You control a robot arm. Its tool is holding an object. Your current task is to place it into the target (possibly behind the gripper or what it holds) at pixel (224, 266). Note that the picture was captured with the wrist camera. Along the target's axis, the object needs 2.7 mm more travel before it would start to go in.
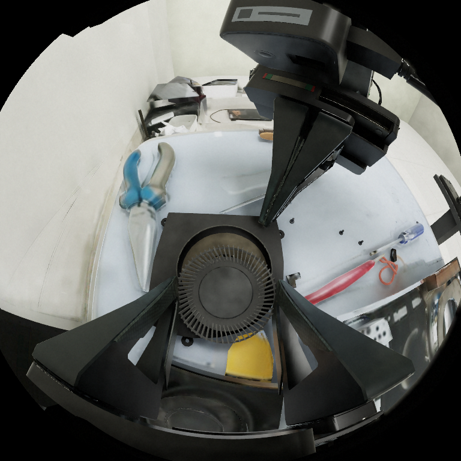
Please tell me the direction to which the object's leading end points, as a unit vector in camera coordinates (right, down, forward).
[-0.01, 0.50, 0.87]
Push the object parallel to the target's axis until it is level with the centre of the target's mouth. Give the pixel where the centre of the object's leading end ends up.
(225, 294)
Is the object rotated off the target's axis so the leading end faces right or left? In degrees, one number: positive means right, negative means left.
-0.1
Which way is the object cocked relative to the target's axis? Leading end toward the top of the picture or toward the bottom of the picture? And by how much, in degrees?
down, 0.2°
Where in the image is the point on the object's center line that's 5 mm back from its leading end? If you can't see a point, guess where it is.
(225, 291)
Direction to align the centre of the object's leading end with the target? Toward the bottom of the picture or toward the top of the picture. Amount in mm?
up, 17.6 mm
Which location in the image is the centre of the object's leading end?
(225, 293)
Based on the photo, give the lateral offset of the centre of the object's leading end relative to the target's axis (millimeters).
17.7 mm
